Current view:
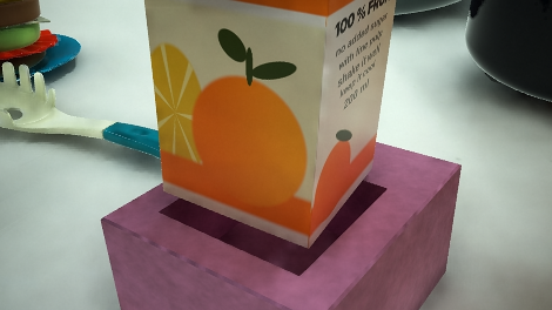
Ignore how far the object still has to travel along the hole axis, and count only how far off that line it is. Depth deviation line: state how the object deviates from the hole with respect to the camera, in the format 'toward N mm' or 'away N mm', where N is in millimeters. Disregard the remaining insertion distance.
away 5.0 mm
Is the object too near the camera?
No
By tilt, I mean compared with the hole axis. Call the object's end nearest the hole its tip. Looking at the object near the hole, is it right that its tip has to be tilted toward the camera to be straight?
Yes
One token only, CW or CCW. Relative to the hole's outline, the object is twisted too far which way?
CCW
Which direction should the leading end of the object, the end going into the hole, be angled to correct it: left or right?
right
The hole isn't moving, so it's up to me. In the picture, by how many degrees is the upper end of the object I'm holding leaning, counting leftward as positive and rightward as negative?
-4°
